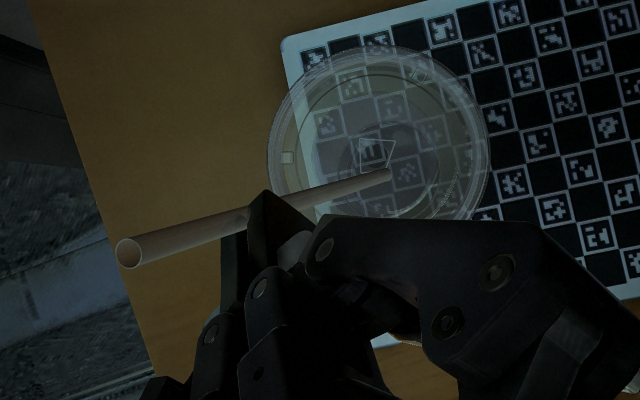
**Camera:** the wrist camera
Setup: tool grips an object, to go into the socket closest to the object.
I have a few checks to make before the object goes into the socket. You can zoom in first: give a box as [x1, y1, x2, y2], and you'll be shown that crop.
[320, 120, 450, 250]
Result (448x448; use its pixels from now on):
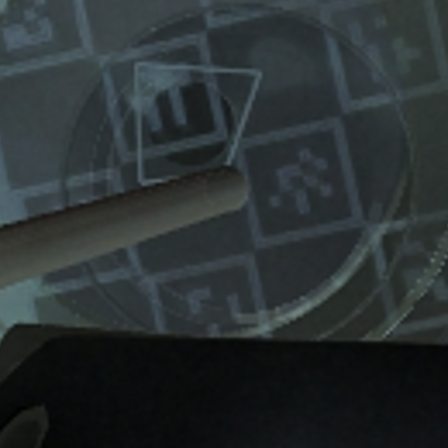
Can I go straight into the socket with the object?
Not yet. Swing the object's tail end 10 degrees right and 6 degrees toward the top of the picture, pivoting on its leading end. Shift the object 5.2 mm left and 10.3 mm toward the top of the picture. Then push it straight in.
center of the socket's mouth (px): (190, 111)
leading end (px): (226, 188)
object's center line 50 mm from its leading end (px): (112, 222)
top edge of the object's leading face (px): (225, 164)
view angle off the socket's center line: 6 degrees
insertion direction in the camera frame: [0.16, 0.00, 0.99]
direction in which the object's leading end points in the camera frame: [0.33, -0.11, 0.94]
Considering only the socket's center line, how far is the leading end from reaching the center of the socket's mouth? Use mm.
Can't tell exactly when looking along the axis: about 0 to 35 mm. A look from the side would help.
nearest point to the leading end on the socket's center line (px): (185, 107)
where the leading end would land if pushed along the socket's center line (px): (230, 190)
